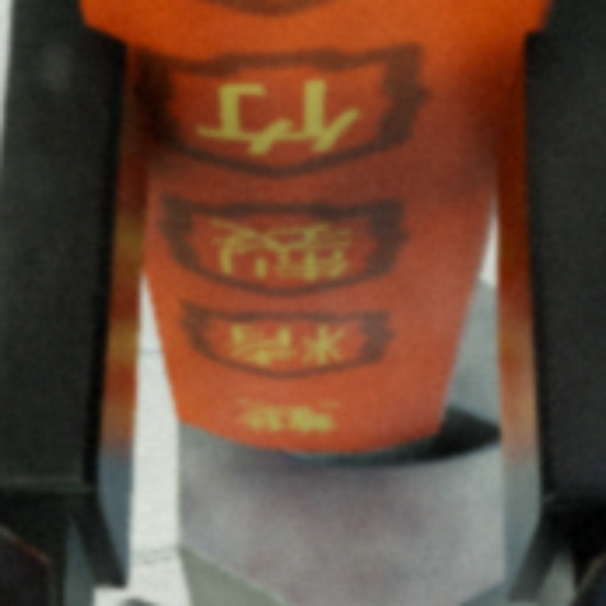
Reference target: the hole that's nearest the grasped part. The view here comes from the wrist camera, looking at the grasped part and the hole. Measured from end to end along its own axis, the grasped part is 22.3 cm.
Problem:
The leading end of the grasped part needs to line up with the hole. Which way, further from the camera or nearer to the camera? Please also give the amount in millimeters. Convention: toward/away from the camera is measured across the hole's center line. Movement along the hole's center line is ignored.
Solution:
0.9 mm further
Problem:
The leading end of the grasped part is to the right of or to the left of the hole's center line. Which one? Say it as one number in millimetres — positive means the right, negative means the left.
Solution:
-6.9
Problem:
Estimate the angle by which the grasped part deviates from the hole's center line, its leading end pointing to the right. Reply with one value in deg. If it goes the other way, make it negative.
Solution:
-0.5
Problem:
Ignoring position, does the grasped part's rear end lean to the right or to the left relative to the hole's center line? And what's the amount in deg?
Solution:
0.5° right
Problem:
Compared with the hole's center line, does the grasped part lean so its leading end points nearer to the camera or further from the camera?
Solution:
Further
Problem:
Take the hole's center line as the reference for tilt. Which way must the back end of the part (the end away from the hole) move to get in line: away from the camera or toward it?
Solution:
Away from the camera
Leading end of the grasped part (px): (307, 428)
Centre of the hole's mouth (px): (374, 430)
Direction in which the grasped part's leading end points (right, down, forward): [0.04, 0.29, 0.96]
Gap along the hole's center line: 2.3 mm
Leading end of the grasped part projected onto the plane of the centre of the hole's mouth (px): (307, 435)
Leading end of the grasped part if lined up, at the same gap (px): (375, 423)
